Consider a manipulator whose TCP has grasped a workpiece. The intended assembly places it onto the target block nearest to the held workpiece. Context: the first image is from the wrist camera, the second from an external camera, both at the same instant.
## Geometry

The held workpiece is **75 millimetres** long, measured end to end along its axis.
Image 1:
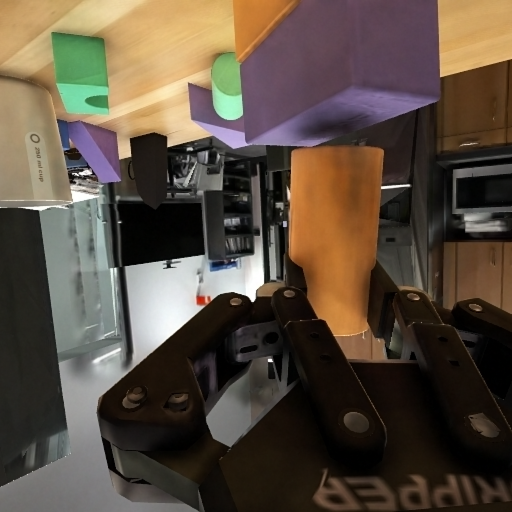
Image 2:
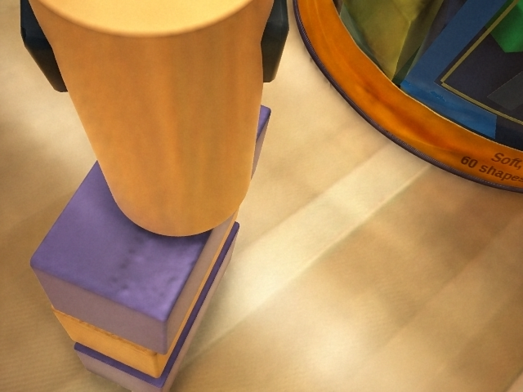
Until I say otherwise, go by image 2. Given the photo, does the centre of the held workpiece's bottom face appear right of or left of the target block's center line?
right

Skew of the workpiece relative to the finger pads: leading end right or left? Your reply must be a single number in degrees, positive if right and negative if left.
-1

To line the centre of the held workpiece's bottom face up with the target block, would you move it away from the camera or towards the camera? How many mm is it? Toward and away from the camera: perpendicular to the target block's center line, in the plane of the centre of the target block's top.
away, 3.9 mm

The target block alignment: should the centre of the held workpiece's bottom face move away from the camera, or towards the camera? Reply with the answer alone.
away

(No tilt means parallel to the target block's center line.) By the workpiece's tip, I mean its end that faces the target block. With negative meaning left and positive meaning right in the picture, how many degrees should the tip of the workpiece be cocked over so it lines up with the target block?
-4°

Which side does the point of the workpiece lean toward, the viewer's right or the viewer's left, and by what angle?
The viewer's right, 4°

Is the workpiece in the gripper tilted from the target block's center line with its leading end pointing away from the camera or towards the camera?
away
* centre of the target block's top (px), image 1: (326, 126)
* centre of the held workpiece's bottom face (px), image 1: (336, 150)
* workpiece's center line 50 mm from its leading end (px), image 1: (330, 265)
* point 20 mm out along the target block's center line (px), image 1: (328, 176)
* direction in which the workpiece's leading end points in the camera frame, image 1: [0.01, -0.98, -0.18]
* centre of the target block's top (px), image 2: (164, 175)
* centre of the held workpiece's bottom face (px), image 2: (181, 169)
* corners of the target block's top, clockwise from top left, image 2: (161, 62), (273, 107), (167, 322), (25, 261)
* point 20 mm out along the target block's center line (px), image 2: (162, 134)
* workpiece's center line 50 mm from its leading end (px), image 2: (164, 46)
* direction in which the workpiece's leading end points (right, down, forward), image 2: [-0.08, 0.41, 0.91]
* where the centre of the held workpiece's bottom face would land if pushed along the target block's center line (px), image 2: (180, 186)
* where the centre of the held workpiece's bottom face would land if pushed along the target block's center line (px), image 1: (335, 128)
